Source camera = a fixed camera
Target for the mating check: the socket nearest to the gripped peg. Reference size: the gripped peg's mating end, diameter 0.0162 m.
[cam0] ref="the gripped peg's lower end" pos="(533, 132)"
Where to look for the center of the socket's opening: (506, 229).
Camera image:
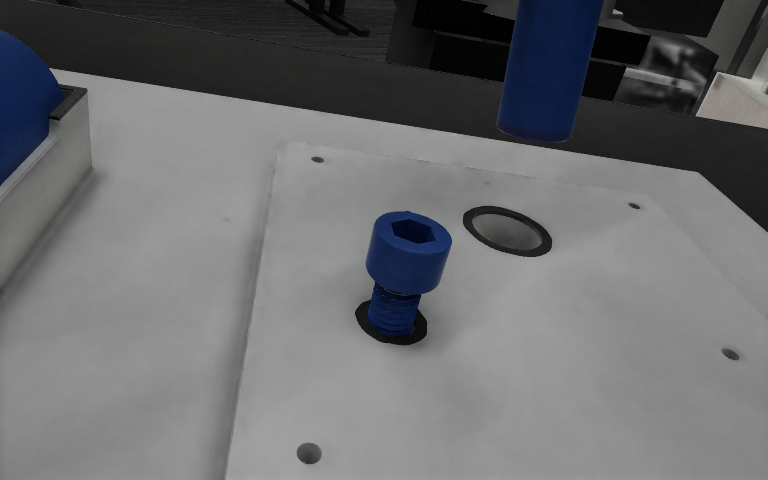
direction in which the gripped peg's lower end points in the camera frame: [-0.10, 0.90, 0.43]
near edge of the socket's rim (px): (501, 246)
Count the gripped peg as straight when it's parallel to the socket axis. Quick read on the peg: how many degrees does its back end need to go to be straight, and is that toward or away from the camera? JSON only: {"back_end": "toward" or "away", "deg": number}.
{"back_end": "toward", "deg": 4}
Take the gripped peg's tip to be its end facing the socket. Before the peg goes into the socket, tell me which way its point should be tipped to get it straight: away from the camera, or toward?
Away
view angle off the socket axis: 63 degrees
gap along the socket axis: 24.7 mm
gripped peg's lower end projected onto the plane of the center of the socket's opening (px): (499, 227)
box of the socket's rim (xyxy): [472, 210, 542, 249]
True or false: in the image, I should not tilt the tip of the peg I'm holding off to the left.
False
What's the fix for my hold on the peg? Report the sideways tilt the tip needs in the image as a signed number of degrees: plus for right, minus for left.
-7°
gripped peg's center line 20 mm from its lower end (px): (553, 36)
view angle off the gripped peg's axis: 76 degrees
